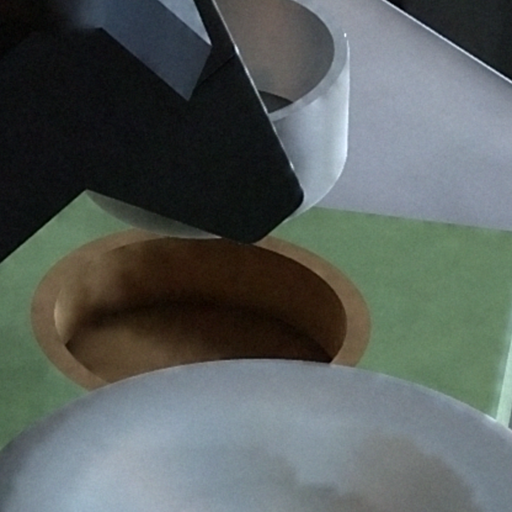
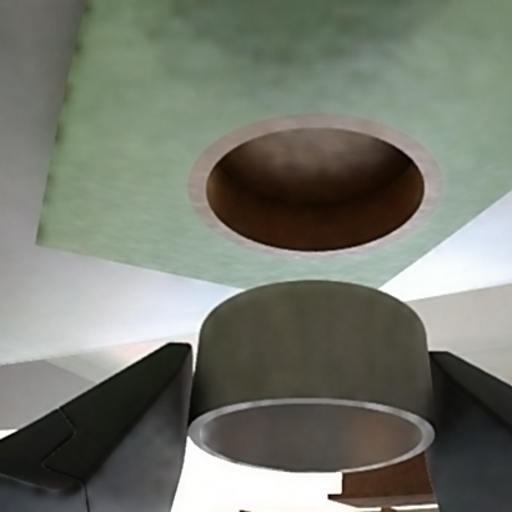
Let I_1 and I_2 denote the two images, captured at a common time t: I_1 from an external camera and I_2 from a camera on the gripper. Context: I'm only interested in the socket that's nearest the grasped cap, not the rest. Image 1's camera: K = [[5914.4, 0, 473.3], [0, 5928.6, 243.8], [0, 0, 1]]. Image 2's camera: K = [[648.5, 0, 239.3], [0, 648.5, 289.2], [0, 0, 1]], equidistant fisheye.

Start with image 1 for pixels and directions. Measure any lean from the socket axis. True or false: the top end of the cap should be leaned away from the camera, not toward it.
True
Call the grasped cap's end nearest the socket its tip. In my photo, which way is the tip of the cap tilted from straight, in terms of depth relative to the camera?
Away from the camera
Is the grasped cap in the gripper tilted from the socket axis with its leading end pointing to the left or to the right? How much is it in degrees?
5 deg right
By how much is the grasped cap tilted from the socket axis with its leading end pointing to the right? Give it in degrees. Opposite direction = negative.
5
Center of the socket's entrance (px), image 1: (201, 317)
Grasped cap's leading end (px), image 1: (210, 165)
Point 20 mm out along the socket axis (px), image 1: (207, 203)
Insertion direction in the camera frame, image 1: [-0.07, 0.81, 0.58]
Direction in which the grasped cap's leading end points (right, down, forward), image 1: [0.02, 0.80, 0.60]
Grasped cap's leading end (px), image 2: (313, 332)
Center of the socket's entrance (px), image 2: (315, 198)
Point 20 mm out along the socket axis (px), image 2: (315, 296)
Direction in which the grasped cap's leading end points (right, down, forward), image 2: [0.07, -0.86, 0.50]
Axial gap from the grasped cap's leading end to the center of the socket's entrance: 26.6 mm
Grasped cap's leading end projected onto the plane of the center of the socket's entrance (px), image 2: (314, 199)
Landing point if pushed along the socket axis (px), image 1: (202, 318)
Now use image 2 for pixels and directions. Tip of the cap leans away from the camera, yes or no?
Yes
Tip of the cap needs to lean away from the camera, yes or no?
No
